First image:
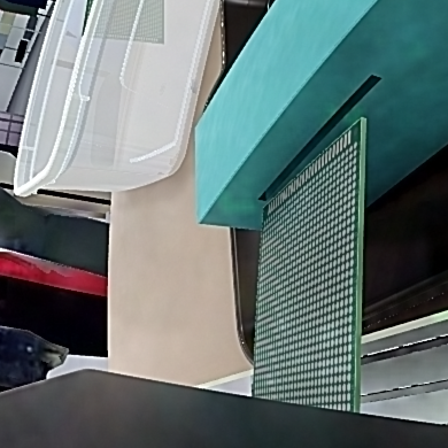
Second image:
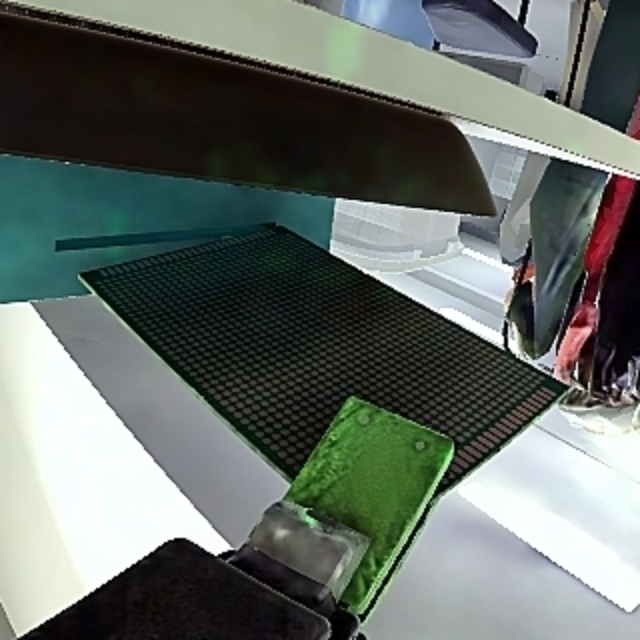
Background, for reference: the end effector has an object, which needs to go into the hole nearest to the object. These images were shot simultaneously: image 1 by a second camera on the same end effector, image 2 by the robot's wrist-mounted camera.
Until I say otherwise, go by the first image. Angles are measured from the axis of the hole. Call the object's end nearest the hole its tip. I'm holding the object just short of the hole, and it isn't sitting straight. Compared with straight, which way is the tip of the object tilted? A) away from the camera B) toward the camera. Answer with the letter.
B
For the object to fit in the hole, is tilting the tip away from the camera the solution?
Yes
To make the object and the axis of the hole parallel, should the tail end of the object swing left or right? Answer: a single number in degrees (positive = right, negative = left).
9.5
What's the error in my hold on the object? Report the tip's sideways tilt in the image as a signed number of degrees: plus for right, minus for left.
9.5°
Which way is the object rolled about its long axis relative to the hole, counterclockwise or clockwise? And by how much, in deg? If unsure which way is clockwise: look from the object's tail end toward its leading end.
counterclockwise, 3.9°
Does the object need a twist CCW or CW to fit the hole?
It needs a 3.9° twist CW.
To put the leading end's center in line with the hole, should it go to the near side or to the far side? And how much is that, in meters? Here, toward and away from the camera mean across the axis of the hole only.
0.000 m
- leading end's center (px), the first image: (306, 169)
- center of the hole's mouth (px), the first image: (310, 146)
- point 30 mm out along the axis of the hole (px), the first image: (320, 221)
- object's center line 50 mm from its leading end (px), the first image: (298, 310)
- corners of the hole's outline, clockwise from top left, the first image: (371, 74), (382, 78), (266, 200), (257, 199)
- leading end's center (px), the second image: (188, 249)
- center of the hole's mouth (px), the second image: (173, 236)
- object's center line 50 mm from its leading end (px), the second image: (286, 318)
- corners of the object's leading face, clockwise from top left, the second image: (77, 273), (280, 224), (280, 228), (77, 278)
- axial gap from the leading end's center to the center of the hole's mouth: 0.009 m
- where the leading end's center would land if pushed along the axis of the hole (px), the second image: (177, 240)
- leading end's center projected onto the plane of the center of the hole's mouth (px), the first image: (303, 147)
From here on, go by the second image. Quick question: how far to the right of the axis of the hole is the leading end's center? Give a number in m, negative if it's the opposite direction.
0.002
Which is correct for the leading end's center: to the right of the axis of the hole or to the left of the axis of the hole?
right
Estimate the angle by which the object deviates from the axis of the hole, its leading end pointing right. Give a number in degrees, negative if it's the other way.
-8.1
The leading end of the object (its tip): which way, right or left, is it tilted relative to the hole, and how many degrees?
Left, 8.1°
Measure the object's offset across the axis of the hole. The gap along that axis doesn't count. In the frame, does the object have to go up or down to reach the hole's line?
It has to go up in the frame.
